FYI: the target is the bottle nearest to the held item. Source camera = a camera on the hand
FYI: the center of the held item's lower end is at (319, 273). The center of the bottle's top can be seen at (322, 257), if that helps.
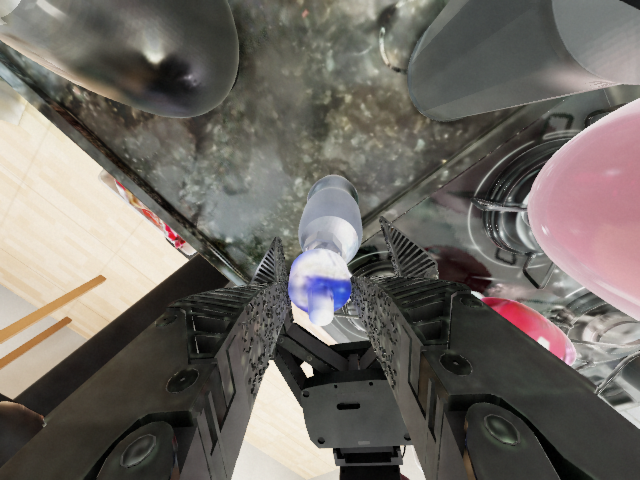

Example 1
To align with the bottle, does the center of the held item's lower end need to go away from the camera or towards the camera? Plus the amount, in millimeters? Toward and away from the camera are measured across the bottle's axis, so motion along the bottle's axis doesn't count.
0 mm

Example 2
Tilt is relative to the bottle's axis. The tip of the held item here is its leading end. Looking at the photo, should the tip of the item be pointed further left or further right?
It should be pointed further right.

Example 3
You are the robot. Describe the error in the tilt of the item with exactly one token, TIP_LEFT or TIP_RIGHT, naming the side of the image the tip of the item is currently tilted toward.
TIP_LEFT

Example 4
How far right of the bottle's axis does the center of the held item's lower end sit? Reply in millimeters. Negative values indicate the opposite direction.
0

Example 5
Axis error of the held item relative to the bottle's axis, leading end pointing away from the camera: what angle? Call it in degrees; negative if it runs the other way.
-2

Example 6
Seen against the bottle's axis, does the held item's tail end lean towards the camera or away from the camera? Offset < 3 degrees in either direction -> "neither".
neither
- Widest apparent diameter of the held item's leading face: 57 px
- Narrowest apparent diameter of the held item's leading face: 48 px
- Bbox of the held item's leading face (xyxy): [290, 247, 347, 296]
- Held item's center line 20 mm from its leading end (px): (320, 299)
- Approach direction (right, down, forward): [0.07, -0.40, 0.91]
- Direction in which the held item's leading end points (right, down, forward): [-0.03, -0.43, 0.90]
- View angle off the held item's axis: 34 degrees
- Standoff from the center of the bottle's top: 17 mm
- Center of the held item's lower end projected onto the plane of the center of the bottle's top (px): (321, 257)
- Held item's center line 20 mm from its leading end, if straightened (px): (315, 297)
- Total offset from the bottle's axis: 0 mm
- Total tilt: 6 degrees
